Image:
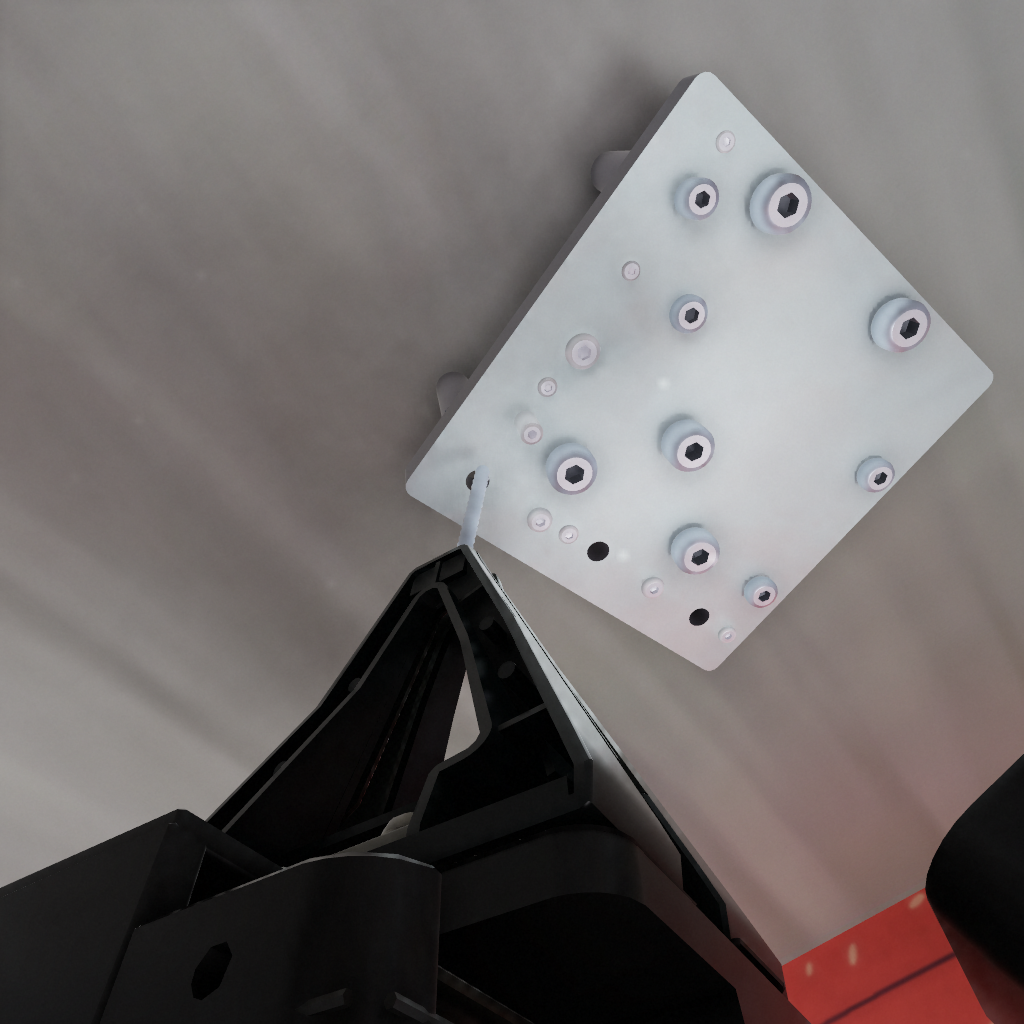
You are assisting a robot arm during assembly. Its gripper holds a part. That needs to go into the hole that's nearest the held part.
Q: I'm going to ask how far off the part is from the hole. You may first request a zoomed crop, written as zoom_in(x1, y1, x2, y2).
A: zoom_in(410, 400, 620, 610)
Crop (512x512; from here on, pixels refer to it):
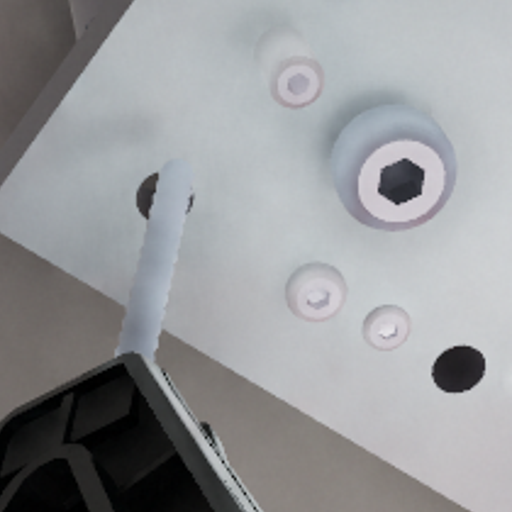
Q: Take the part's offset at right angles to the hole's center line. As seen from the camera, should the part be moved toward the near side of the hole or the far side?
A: far
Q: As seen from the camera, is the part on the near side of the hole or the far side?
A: near
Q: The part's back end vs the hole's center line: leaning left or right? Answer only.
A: Left
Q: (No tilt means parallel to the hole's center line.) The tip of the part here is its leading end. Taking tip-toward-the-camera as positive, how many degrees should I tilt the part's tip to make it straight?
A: -11.7 degrees
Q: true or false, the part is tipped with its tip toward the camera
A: true
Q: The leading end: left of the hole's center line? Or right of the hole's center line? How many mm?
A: Right, 2.0 mm
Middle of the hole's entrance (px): (164, 198)
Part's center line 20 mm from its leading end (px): (144, 312)
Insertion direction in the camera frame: [-0.16, -0.44, 0.88]
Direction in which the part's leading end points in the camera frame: [0.12, -0.67, 0.74]
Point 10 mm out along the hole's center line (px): (176, 239)
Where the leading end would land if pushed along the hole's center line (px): (168, 138)
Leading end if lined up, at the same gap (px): (174, 232)
